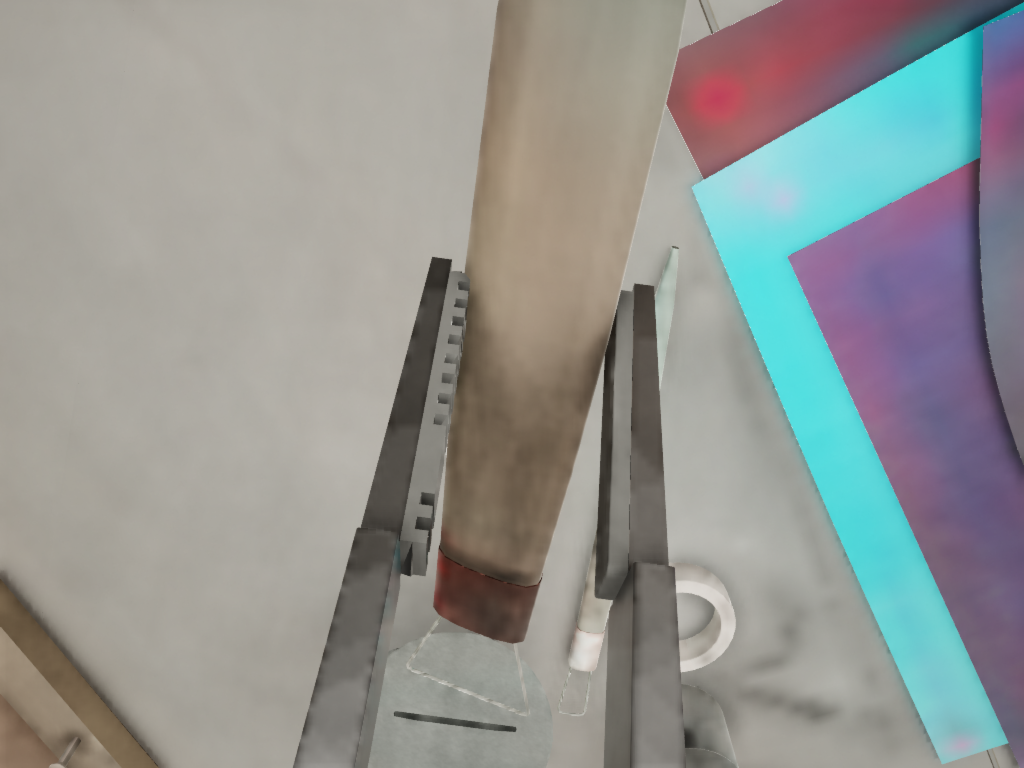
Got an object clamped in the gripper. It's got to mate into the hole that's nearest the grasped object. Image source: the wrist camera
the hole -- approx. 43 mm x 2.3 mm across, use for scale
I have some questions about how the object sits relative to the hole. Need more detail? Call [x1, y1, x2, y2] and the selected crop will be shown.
[260, 328, 700, 768]
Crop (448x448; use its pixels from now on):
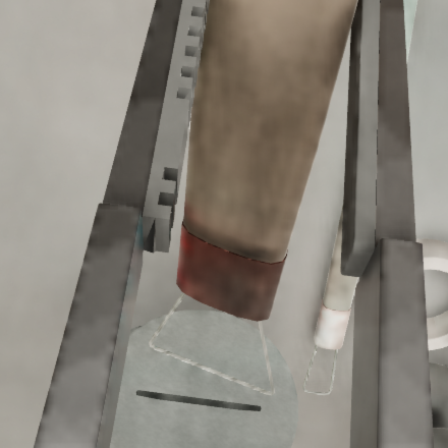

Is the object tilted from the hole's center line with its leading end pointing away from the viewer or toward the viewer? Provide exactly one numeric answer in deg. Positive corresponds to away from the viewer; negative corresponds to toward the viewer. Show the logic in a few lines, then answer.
Leading end at [210, 371]
50 mm back along its center line: [225, 291]
If it were straight, that would be at [225, 290]
The difference has a component of 1.6 px toward the viewer
At about 3.34 px/mm, that's 1.6 / 3.34 = 0.5 mm
Its back end leans asin(0.5 / 50) = 1° that way, so its leading end points away from the viewer
So: 1

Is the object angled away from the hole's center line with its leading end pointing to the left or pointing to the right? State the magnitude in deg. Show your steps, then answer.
Leading end at [210, 371]
50 mm back along its center line: [225, 291]
If it were straight, that would be at [225, 290]
The difference has a component of 0.1 px to the left
At about 3.71 px/mm, that's 0.1 / 3.71 = 0.0 mm
Its back end leans asin(0.0 / 50) = 0° that way
So: 0 deg

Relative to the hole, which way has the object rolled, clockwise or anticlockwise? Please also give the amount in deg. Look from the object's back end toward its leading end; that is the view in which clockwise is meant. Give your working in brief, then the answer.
Across its leading end, its midline runs from [150, 346] to [271, 395]
Matched to the hole, that would run from [145, 362] to [275, 379]
So it's rolled about 15° clockwise
So: clockwise, 15 deg

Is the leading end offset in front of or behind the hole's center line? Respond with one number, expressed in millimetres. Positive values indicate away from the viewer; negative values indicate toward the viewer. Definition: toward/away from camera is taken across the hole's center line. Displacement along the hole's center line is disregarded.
-4.3
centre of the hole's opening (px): [198, 401]
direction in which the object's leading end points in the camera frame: [-0.12, 0.68, 0.72]
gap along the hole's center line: 34.0 mm
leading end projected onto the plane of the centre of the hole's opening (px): [201, 414]
